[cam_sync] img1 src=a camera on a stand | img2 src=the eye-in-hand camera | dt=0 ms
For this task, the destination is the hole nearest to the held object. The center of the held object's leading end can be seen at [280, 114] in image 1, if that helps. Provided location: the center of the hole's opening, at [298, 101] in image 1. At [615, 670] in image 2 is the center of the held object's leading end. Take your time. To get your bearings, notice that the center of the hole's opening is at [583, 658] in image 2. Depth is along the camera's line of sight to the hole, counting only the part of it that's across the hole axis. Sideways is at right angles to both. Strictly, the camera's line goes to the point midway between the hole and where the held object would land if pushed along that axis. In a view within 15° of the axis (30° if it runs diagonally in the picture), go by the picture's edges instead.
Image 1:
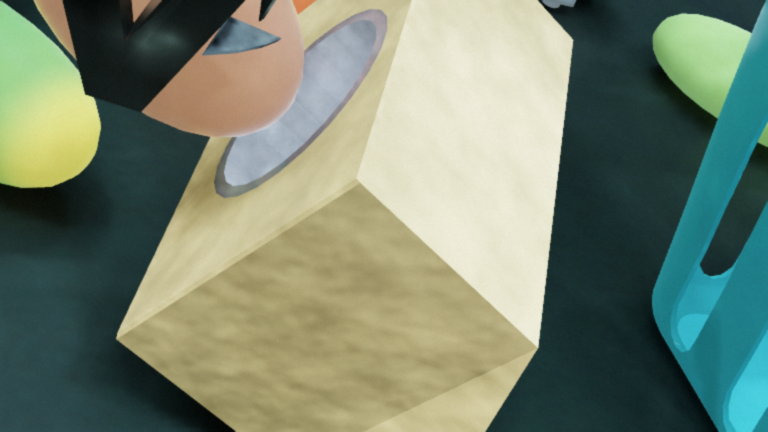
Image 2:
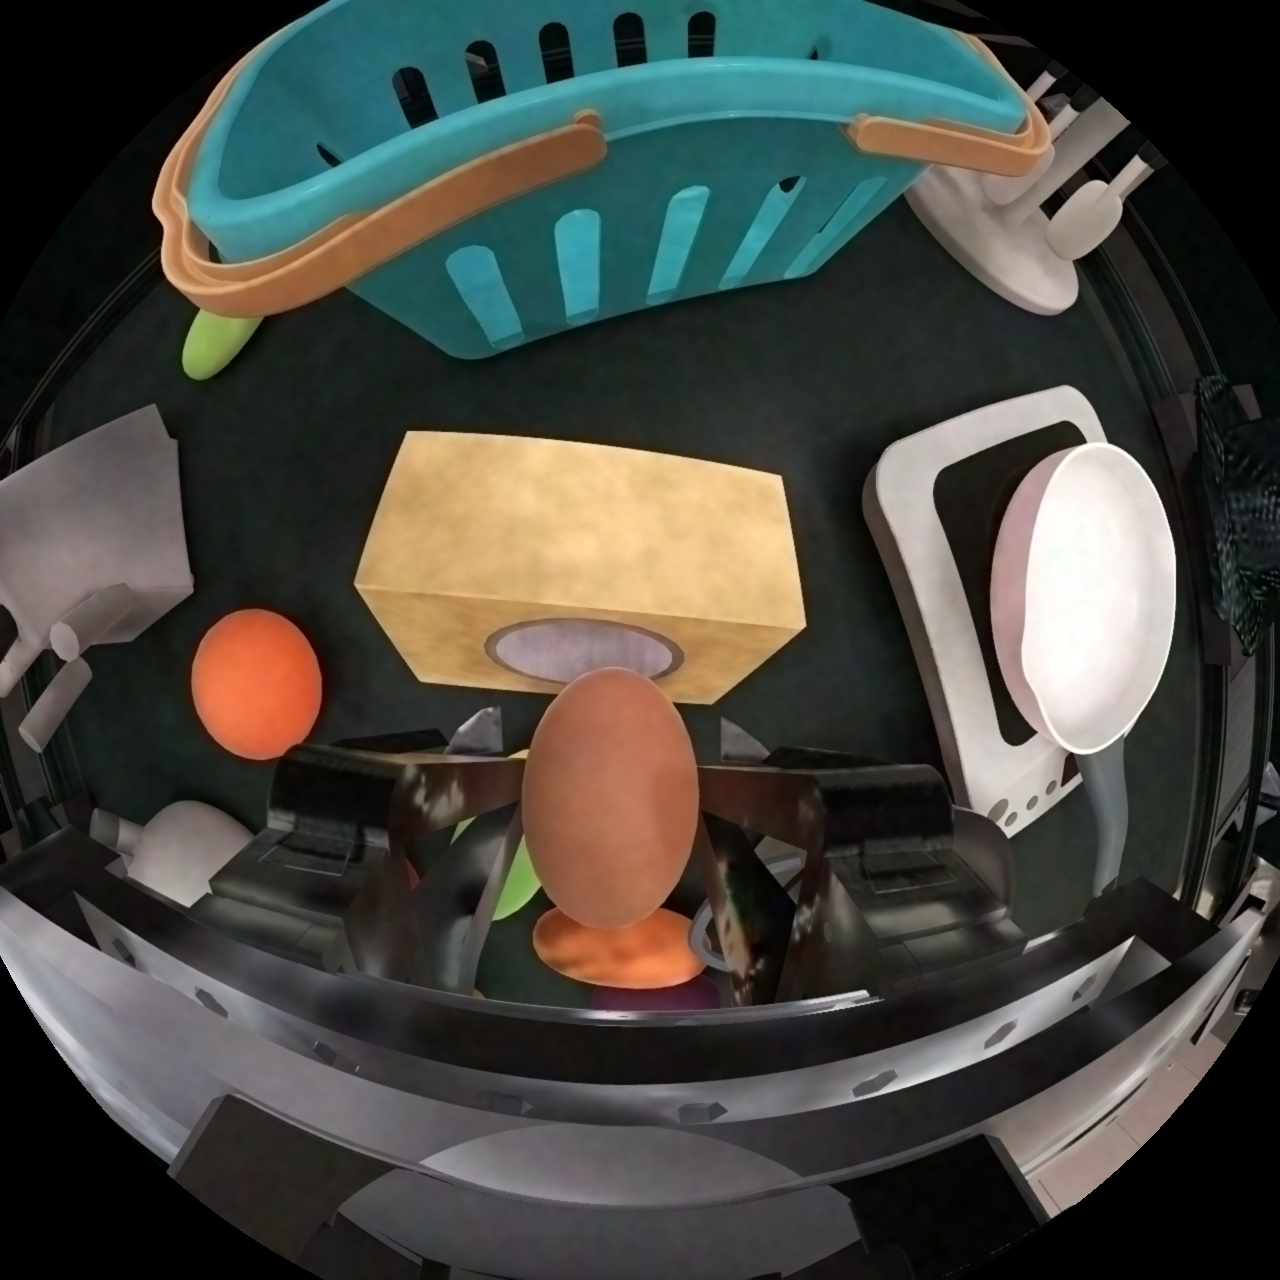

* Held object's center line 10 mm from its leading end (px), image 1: [244, 76]
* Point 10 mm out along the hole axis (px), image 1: [261, 66]
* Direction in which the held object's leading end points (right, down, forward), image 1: [0.63, 0.66, 0.40]
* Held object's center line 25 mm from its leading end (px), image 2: [612, 770]
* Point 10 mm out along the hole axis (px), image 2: [581, 696]
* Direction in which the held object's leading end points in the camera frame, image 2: [0.02, -0.90, 0.44]
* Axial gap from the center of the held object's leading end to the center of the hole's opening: 3 mm
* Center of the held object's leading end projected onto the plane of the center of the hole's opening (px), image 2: [616, 660]
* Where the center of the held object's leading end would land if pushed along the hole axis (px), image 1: [290, 124]
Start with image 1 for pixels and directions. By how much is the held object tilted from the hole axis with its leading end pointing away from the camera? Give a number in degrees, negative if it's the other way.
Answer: 1.2
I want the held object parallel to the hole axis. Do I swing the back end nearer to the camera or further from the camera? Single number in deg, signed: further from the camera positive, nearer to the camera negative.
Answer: 1.2
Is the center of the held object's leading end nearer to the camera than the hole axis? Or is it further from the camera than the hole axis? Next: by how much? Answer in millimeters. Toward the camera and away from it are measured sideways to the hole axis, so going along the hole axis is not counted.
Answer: 7 mm nearer
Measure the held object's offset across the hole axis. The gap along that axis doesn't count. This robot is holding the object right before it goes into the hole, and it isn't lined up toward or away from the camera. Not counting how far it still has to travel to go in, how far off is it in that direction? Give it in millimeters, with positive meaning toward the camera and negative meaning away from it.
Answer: +7 mm
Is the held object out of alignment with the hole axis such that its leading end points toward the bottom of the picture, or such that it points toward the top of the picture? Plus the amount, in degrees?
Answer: 3.1° down
